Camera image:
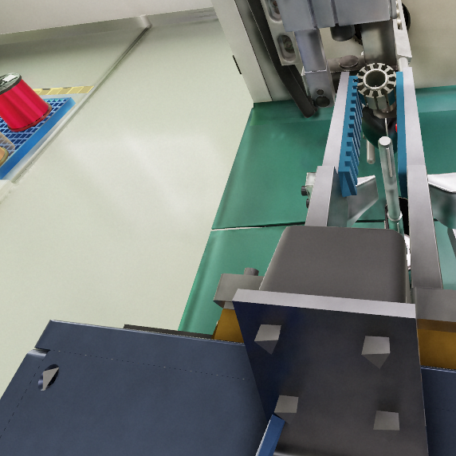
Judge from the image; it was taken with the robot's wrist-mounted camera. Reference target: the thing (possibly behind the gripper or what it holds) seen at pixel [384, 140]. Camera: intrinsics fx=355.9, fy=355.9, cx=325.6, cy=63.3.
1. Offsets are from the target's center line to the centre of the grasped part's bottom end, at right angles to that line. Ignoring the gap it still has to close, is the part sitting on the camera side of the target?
Yes
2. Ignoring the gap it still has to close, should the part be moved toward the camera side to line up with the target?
No
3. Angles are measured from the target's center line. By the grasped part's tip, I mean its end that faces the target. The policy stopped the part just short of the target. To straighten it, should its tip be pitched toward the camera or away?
Its tip should be pitched toward the camera.
